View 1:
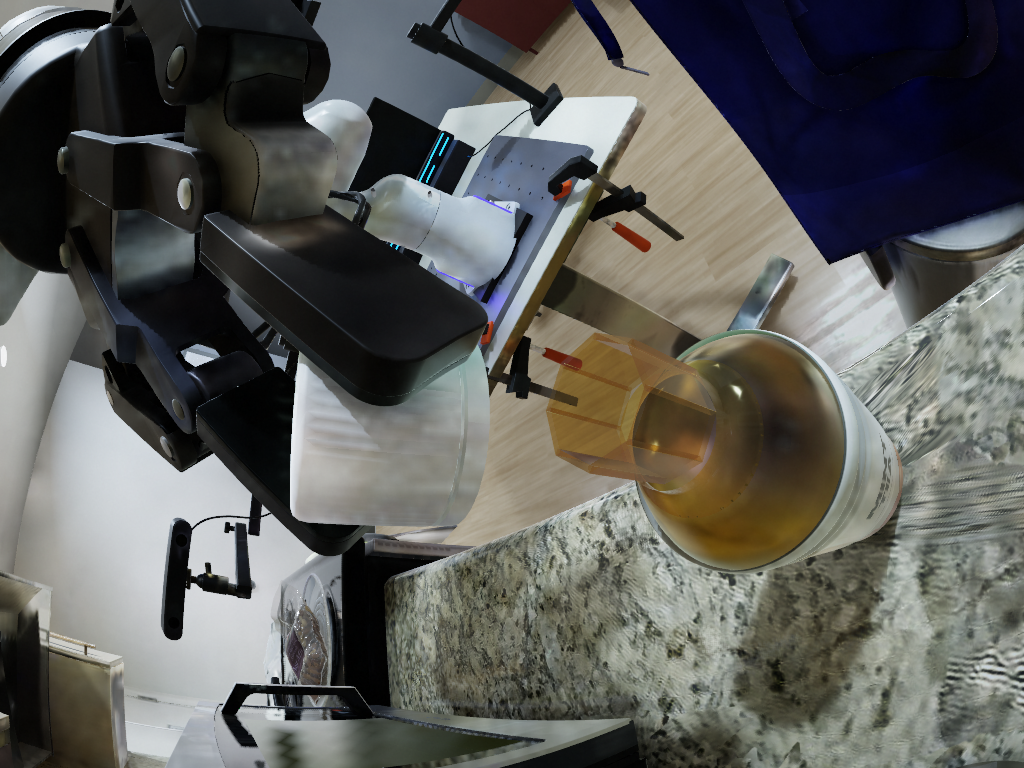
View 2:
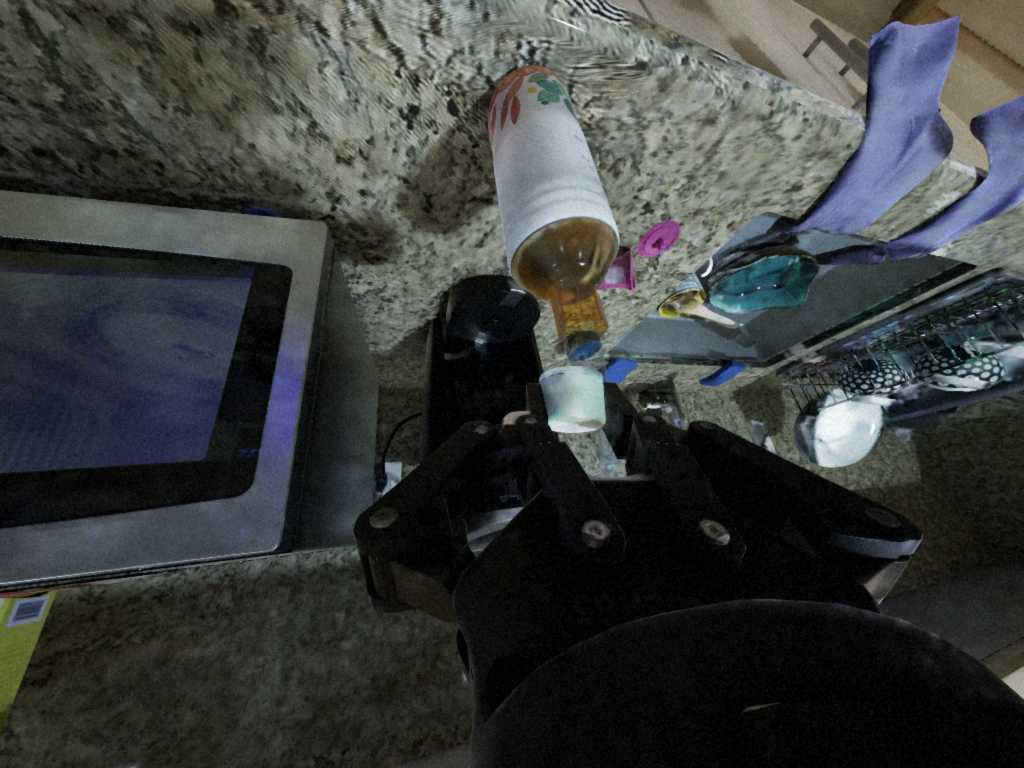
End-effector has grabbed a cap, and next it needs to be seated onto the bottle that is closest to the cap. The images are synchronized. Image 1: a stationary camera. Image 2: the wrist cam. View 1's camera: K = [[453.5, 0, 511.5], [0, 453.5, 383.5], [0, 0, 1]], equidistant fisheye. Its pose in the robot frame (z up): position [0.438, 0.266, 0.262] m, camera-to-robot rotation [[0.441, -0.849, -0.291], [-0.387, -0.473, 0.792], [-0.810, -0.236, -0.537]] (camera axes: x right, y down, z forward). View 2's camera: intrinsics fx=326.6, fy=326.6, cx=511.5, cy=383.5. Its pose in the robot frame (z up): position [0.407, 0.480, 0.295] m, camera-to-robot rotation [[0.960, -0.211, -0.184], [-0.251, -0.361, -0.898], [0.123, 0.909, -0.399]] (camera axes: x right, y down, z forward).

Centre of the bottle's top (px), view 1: (592, 400)
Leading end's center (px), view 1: (449, 428)
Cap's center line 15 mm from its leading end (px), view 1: (357, 421)
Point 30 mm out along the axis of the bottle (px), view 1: (446, 355)
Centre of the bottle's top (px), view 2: (583, 333)
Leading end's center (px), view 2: (570, 378)
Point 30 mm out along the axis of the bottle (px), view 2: (596, 384)
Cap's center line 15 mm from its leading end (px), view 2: (571, 406)
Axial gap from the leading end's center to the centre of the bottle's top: 24.2 mm
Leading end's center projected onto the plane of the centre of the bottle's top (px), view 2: (561, 338)
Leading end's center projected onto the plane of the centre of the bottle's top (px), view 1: (561, 451)
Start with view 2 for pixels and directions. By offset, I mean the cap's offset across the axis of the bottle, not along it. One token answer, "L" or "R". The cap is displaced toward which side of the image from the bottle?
L
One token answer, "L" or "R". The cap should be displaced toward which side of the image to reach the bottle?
R
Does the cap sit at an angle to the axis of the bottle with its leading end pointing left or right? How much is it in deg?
10 degrees right
